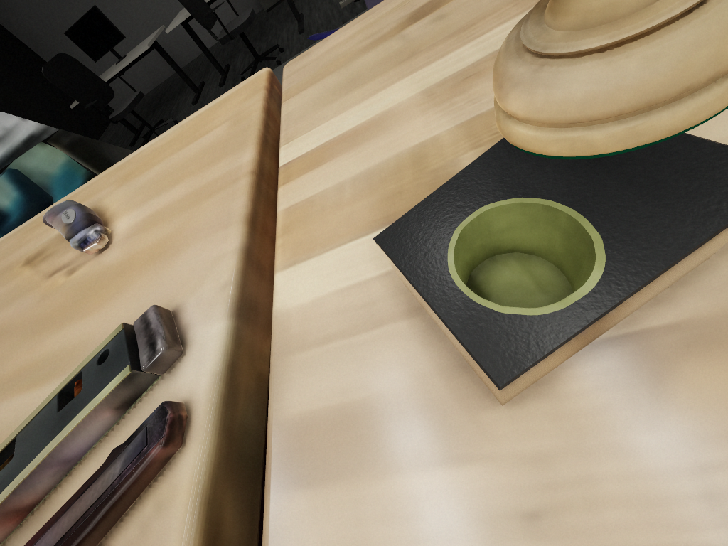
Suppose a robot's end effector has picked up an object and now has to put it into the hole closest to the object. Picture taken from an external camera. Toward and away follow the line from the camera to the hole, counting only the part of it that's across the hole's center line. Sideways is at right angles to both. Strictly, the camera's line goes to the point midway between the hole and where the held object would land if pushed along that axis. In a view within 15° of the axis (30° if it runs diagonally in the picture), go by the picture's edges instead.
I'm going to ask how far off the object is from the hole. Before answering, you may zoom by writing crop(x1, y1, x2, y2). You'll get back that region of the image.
crop(308, 0, 728, 420)
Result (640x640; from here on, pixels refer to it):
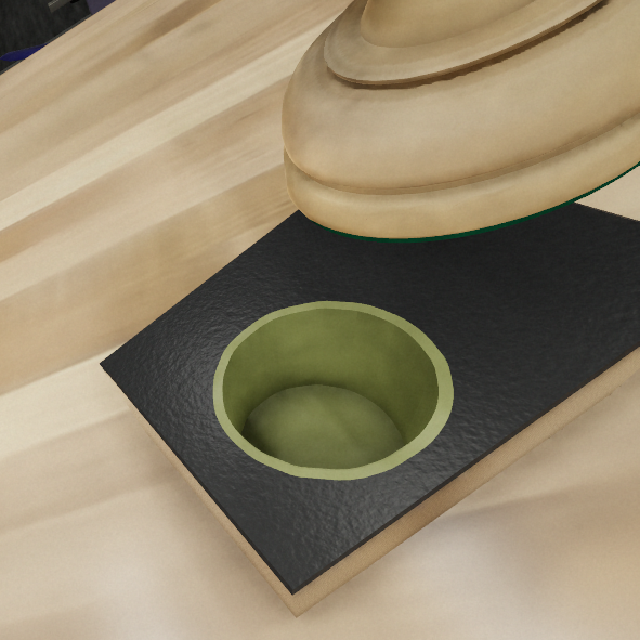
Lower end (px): (452, 130)
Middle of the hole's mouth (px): (318, 381)
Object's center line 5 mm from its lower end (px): (457, 79)
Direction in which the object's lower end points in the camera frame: [0.52, 0.46, 0.72]
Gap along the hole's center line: 36.6 mm
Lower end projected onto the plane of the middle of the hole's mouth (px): (392, 347)
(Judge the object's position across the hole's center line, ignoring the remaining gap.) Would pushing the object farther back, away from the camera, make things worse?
Yes
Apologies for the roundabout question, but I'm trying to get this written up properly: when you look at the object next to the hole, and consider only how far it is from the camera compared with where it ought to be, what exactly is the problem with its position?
It's too far from the camera
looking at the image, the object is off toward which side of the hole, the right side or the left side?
the right side
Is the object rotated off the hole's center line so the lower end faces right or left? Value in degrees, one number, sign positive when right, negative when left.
7.6
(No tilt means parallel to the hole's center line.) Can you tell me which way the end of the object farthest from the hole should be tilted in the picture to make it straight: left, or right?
Right
